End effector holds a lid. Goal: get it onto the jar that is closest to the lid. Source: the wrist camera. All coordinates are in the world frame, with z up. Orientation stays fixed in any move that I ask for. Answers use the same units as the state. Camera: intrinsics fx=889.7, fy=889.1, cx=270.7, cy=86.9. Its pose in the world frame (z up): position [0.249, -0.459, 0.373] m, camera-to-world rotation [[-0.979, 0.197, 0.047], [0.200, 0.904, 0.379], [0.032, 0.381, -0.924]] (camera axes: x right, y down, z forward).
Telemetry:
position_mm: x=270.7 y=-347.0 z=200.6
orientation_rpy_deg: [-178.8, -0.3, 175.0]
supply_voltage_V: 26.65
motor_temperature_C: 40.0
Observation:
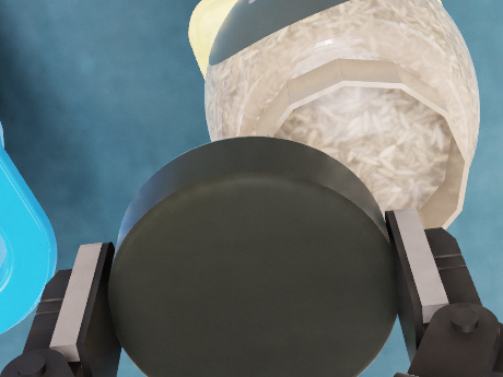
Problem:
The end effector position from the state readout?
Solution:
x=270.7 y=-347.0 z=200.6

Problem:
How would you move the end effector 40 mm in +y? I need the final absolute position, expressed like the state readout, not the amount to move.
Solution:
x=270.7 y=-307.0 z=200.6
